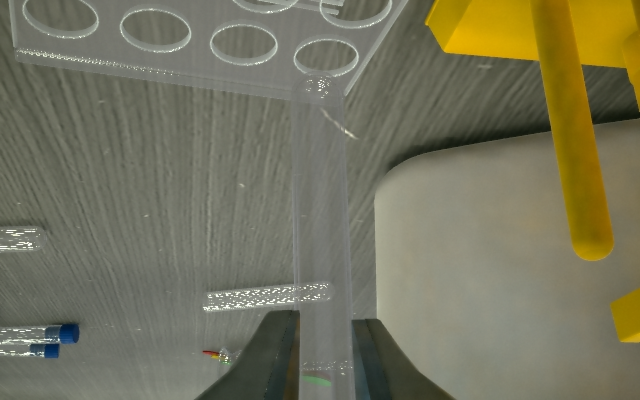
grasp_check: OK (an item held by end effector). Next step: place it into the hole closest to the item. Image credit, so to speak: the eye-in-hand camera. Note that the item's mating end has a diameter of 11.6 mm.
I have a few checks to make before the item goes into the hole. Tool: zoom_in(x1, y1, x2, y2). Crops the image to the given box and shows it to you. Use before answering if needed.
zoom_in(210, 0, 460, 250)
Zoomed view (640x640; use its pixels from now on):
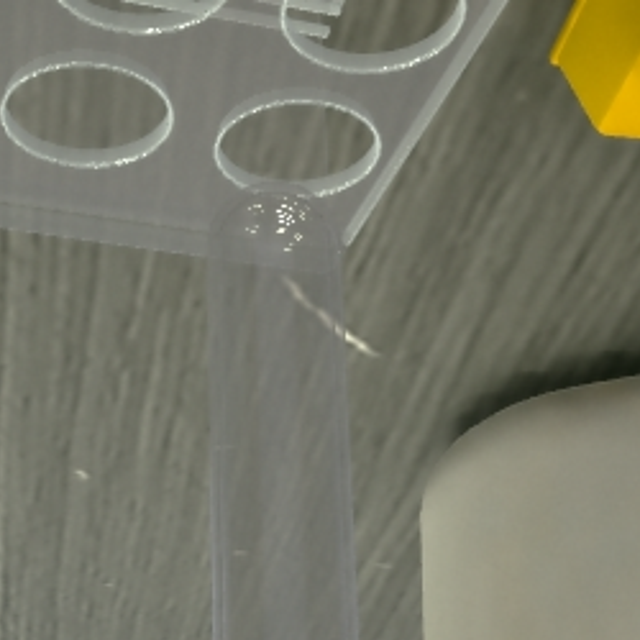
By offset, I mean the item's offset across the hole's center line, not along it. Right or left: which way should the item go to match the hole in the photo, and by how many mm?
Right, 2.3 mm
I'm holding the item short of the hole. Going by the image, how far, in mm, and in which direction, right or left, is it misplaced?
2.3 mm, left
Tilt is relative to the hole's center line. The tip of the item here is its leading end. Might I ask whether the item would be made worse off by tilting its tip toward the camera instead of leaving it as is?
Yes
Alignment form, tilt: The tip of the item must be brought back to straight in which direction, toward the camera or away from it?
The tip must be brought back 10° away from the camera.
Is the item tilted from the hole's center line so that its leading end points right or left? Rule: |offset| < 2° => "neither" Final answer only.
neither
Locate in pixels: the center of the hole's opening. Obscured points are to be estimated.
[297, 152]
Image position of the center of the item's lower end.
[272, 186]
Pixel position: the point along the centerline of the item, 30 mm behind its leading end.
[282, 524]
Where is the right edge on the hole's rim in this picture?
[377, 149]
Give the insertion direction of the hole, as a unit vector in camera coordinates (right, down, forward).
[-0.03, -0.91, 0.41]
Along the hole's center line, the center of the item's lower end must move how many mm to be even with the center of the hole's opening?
3.4 mm
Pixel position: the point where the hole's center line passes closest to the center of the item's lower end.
[299, 185]
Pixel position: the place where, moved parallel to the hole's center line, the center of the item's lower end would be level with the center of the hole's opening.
[271, 154]
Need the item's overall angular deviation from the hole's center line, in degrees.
10°
